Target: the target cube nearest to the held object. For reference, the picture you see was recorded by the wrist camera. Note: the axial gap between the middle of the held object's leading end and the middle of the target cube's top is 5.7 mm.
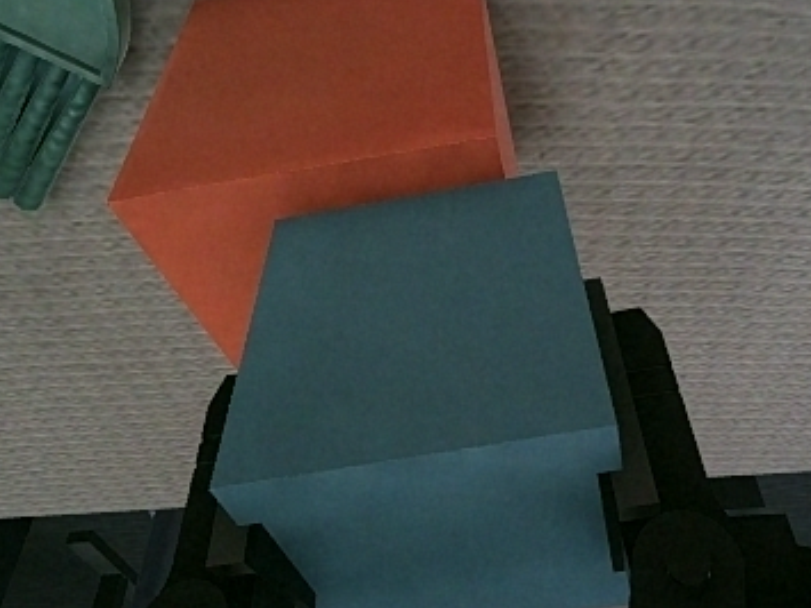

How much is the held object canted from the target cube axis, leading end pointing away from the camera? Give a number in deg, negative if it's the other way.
+6
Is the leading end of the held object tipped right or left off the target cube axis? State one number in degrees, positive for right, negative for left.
+1
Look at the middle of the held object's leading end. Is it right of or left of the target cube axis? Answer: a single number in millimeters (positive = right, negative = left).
+17.7
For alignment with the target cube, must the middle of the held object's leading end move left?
yes
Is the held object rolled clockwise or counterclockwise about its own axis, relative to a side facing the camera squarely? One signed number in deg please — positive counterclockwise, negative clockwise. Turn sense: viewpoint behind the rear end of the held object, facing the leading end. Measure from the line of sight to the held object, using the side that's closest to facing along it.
+11
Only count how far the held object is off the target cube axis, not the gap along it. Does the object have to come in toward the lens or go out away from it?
out
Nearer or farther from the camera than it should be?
nearer
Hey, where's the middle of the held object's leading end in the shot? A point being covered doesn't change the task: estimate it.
(444, 293)
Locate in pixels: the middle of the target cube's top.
(355, 291)
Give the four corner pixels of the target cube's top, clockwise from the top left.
(102, 202), (498, 133), (544, 358), (256, 399)
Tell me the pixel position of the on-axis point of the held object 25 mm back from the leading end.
(447, 402)
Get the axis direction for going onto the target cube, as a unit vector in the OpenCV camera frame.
[-0.05, -0.71, 0.71]
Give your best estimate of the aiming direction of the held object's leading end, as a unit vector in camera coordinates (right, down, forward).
[-0.05, -0.63, 0.78]
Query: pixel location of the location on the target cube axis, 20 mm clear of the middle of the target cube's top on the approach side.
(348, 377)
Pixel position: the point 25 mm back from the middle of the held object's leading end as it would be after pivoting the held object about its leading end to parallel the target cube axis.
(447, 411)
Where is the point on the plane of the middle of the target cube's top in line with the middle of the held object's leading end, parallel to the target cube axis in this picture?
(444, 271)
